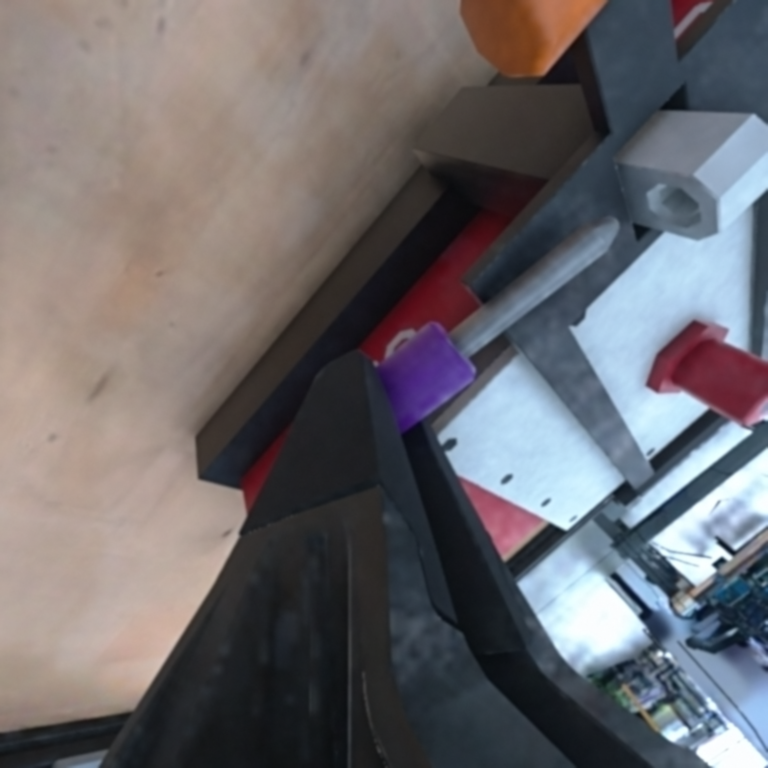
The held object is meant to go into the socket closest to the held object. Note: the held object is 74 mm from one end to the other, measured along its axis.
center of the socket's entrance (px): [673, 206]
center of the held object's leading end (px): [614, 222]
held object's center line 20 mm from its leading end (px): [516, 299]
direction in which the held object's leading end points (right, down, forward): [0.75, -0.60, -0.29]
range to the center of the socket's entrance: 9.2 cm
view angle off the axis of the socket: 60.5°
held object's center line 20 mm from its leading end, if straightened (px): [528, 309]
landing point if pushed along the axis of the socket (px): [666, 169]
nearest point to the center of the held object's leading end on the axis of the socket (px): [625, 253]
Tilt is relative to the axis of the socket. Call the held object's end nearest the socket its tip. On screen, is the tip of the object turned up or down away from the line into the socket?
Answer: down
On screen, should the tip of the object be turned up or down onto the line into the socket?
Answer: up
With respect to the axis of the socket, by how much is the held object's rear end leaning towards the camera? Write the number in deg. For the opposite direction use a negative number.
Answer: -4.5
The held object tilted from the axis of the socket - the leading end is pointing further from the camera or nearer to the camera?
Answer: nearer
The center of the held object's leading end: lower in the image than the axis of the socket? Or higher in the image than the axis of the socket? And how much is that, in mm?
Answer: 5.4 mm higher
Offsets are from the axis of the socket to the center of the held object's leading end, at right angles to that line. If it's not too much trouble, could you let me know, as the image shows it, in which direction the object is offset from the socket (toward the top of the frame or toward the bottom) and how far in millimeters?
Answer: Toward the top of the frame, 5.4 mm
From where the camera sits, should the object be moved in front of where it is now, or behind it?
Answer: behind
